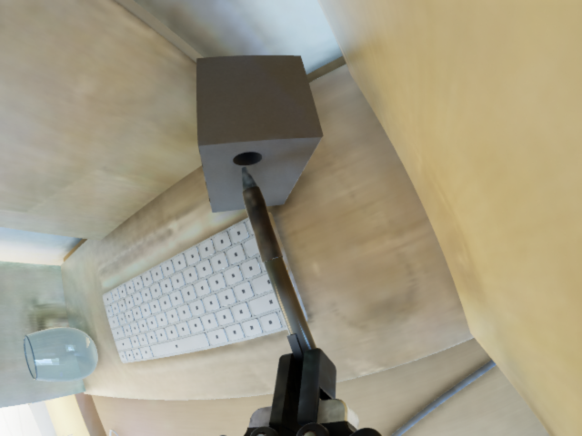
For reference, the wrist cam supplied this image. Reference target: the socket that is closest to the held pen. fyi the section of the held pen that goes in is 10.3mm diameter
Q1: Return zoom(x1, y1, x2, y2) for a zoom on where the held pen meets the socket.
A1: zoom(190, 140, 290, 240)
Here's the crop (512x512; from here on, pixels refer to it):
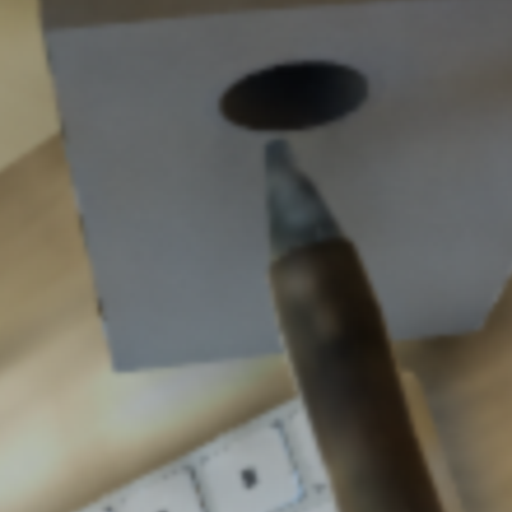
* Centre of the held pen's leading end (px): (275, 143)
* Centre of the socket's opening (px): (295, 98)
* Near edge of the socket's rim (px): (291, 62)
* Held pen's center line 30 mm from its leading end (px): (362, 415)
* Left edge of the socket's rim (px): (219, 109)
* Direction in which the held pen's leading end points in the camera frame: [-0.33, -0.93, 0.19]
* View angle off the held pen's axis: 66°
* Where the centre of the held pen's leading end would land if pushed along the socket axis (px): (272, 124)
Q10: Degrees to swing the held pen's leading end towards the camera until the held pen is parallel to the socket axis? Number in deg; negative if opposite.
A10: -1
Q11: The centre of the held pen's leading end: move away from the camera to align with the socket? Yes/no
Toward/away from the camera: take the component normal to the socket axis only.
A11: No
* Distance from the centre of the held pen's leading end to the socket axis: 6.0 mm
